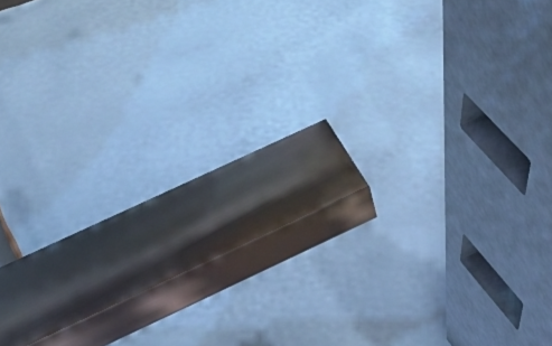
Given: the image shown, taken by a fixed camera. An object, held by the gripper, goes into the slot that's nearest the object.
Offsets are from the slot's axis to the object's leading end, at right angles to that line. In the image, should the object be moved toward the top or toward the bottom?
Bottom
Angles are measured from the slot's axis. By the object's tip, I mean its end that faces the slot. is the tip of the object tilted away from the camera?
no
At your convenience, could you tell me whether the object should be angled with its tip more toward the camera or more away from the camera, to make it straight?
Away
